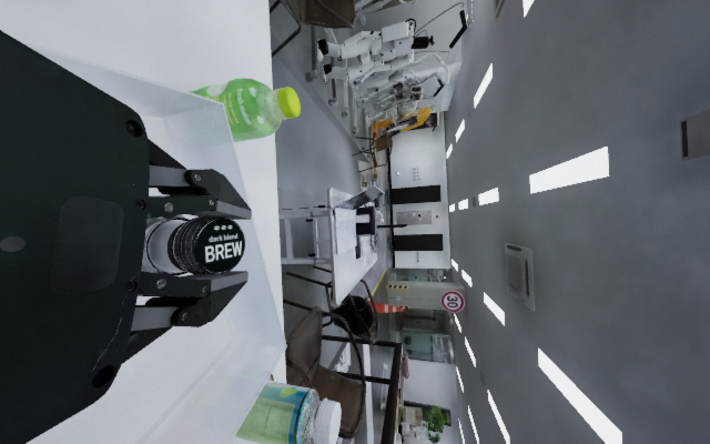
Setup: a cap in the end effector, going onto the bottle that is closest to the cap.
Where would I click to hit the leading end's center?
(203, 245)

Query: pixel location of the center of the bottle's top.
(195, 246)

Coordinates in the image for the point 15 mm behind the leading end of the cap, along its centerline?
(220, 244)

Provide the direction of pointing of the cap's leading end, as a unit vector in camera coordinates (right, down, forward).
[-0.95, 0.04, 0.31]

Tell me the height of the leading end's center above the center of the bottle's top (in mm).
4.3 mm

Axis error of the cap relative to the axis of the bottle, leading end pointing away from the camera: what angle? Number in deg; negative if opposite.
3

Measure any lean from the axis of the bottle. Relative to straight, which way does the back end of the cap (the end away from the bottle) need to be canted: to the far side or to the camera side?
Far side

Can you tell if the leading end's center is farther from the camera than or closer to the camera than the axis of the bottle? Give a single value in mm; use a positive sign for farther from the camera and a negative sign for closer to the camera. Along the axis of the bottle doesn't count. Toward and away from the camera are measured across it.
2.2

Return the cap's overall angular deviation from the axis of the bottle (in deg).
3 deg
